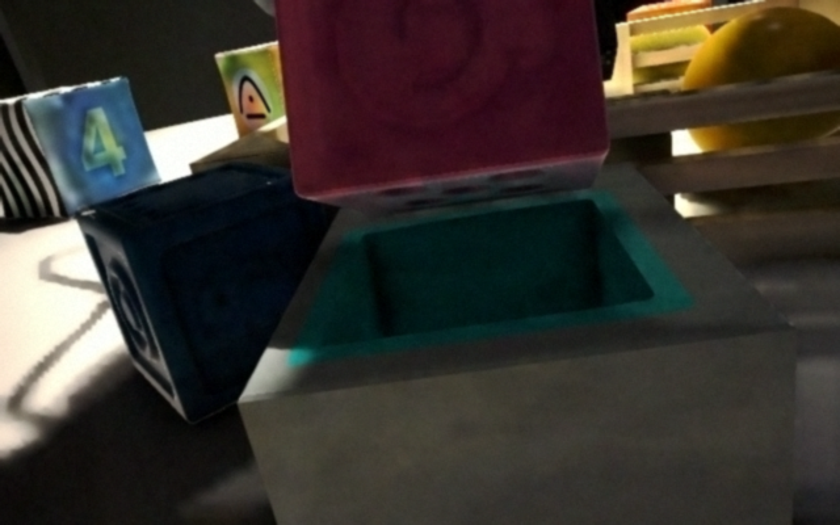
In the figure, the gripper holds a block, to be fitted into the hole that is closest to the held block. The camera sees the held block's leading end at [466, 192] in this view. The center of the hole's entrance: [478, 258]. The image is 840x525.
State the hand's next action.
Swing the block's back end 2.7 degrees left and 22.7 degrees closer to the camera, pivoting on its lower end. Turn it 5.6 degrees counterclockwise, as seen from its back end. Then push it straight in.
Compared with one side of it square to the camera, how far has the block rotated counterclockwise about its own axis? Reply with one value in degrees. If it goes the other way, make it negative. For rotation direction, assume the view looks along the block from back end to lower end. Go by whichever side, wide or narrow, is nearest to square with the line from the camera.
-7.1
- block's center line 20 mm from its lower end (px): [455, 94]
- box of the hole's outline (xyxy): [319, 196, 658, 347]
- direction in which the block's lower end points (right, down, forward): [0.11, 0.99, -0.02]
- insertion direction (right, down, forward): [0.18, 0.91, 0.36]
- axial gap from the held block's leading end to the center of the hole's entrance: 14.4 mm
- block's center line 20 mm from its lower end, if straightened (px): [449, 92]
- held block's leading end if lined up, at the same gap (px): [467, 192]
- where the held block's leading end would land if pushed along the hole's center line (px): [477, 258]
